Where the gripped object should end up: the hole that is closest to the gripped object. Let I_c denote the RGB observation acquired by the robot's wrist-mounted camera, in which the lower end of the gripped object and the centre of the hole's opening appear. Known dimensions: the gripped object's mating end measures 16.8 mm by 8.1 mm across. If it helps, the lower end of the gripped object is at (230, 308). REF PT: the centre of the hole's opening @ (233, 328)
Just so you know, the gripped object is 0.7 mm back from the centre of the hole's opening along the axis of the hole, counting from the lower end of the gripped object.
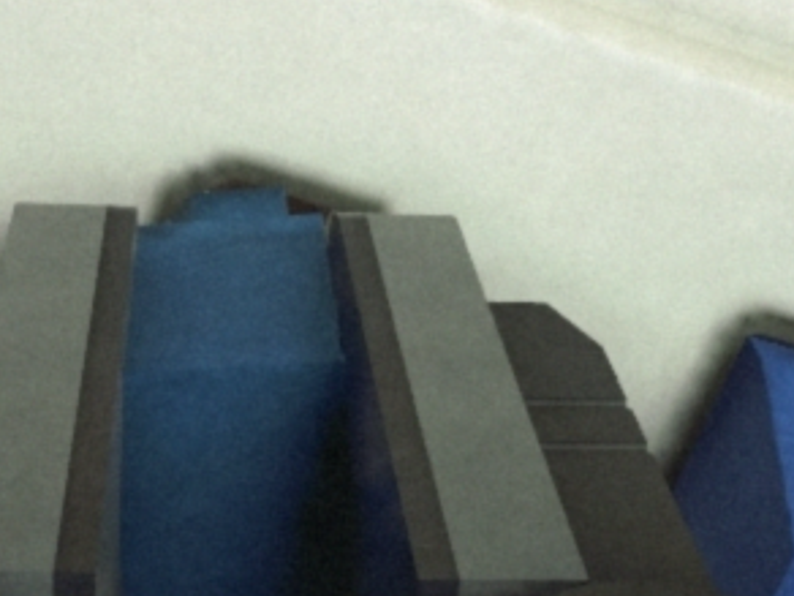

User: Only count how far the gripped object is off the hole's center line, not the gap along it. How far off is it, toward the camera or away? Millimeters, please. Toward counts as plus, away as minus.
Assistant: +1.8 mm

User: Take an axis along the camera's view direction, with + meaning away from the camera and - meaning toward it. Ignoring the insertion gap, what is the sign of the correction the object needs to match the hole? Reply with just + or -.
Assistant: +

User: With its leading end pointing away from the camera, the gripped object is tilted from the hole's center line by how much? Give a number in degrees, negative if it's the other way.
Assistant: 1

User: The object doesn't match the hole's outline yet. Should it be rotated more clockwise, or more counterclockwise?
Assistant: It should be rotated more clockwise.

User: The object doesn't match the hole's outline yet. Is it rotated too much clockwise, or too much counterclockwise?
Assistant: It's rotated too much counterclockwise.

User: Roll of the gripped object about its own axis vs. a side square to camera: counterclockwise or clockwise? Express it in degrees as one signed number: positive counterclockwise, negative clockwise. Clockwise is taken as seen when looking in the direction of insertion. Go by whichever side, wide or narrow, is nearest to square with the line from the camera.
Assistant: 2

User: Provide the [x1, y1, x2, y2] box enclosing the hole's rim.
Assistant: [118, 188, 360, 472]

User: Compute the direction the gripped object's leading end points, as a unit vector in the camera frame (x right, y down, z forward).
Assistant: [-0.05, -0.37, 0.93]

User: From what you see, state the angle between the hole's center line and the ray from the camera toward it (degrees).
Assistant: 29 deg

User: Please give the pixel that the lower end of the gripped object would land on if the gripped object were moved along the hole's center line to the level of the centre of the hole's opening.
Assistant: (230, 303)

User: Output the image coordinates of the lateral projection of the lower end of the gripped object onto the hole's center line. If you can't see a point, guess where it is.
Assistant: (233, 333)

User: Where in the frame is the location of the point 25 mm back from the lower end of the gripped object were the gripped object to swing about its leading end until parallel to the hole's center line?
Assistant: (235, 540)

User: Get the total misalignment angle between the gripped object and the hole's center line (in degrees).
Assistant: 1 deg
